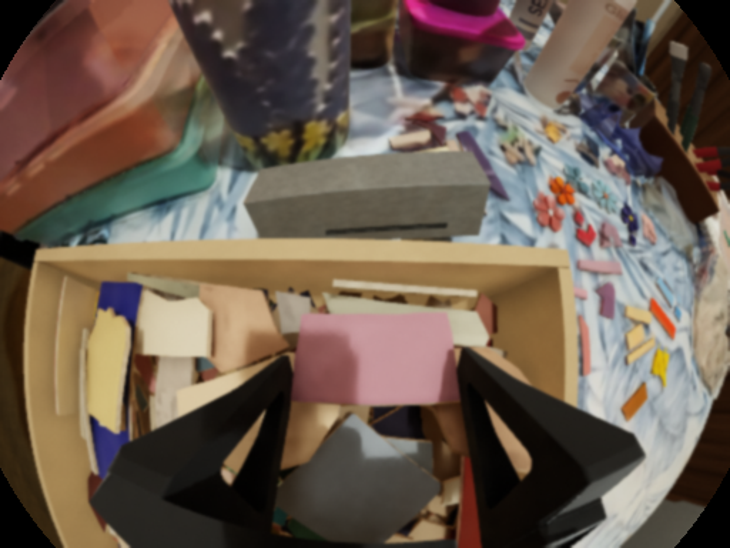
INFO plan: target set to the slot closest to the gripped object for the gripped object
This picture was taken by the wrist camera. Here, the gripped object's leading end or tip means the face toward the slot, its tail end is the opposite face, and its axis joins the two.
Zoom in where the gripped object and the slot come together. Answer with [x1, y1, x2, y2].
[240, 180, 520, 460]
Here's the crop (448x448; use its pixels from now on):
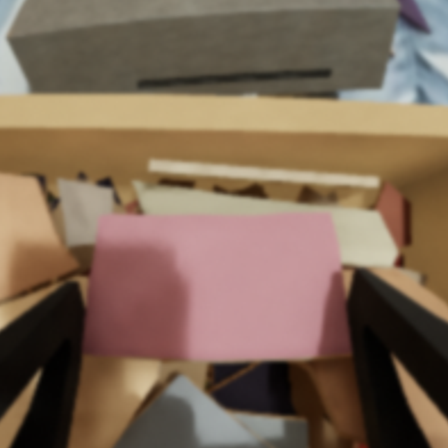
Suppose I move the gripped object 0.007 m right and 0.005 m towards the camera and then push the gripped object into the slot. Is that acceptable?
No. Twist the gripped object 4° counterclockwise, as seen from its tail end. Then make that move, and guide it straight in.
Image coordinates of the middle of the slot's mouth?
(233, 78)
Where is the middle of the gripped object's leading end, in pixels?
(214, 216)
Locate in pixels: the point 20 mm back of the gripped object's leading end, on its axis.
(215, 280)
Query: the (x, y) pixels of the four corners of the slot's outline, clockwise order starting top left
(135, 81), (331, 69), (330, 77), (137, 89)
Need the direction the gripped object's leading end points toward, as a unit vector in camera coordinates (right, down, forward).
[0.01, -0.79, 0.61]
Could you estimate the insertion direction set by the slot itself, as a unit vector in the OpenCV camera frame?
[0.01, -0.78, 0.62]
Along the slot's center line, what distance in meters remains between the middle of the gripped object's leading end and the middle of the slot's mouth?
0.053 m
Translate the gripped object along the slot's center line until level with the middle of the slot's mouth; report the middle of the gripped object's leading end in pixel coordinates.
(213, 89)
